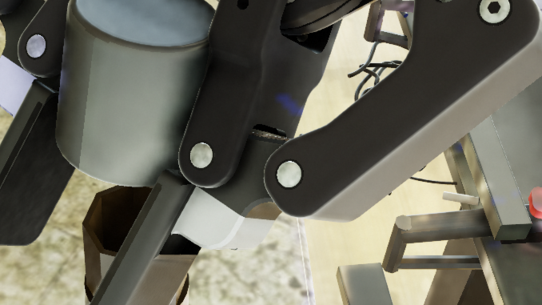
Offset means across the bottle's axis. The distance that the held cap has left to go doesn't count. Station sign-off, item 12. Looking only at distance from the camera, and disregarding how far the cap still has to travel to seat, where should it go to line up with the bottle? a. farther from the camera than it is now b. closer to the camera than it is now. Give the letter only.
a

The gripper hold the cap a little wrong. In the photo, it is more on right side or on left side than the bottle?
Left side

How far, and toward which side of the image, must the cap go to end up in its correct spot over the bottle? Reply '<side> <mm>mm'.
right 1.8mm

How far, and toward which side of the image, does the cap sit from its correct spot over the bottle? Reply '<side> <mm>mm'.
left 1.8mm

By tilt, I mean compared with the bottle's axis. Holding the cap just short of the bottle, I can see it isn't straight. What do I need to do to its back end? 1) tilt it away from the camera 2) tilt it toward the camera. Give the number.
2

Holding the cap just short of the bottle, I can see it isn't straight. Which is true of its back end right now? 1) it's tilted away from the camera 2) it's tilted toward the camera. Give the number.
1

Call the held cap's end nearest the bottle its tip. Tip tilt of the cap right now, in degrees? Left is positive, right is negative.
+8°

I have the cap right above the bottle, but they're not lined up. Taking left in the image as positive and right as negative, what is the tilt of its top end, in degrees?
-8°
